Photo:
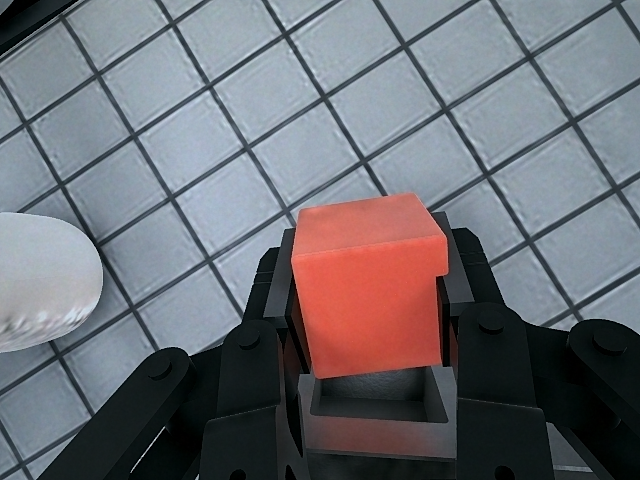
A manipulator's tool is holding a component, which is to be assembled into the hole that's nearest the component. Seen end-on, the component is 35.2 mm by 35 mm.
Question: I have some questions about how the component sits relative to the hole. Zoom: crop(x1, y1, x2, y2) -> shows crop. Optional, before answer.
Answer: crop(180, 140, 520, 480)
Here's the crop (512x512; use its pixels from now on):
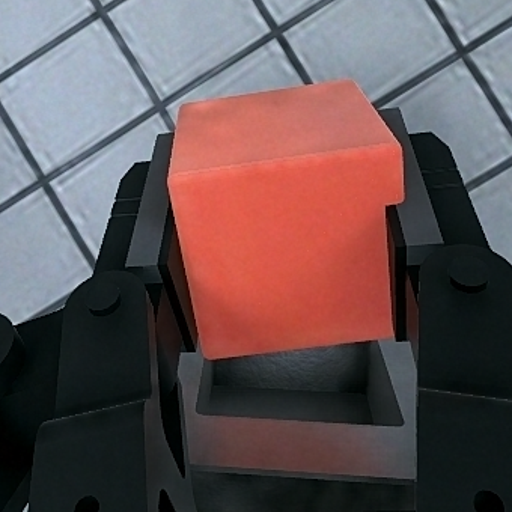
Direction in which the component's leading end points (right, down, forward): [0.16, 0.91, 0.39]
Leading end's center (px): [294, 289]
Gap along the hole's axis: 16 mm
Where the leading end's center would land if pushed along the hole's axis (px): [291, 362]
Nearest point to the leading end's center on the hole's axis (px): [297, 289]
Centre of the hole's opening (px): [294, 362]
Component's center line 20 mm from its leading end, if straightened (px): [298, 191]
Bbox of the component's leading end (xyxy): [203, 231, 412, 364]
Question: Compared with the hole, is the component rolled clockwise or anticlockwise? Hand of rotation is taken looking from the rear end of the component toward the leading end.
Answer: Anticlockwise
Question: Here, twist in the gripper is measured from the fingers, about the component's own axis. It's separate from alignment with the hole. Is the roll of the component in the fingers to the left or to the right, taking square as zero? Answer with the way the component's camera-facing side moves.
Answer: Right
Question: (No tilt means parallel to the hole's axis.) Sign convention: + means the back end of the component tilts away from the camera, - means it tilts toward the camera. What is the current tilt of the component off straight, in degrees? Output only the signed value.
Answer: -11
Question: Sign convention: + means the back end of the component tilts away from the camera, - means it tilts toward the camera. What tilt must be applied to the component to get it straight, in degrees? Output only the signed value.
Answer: +11
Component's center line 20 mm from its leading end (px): [282, 199]
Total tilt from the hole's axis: 13 deg
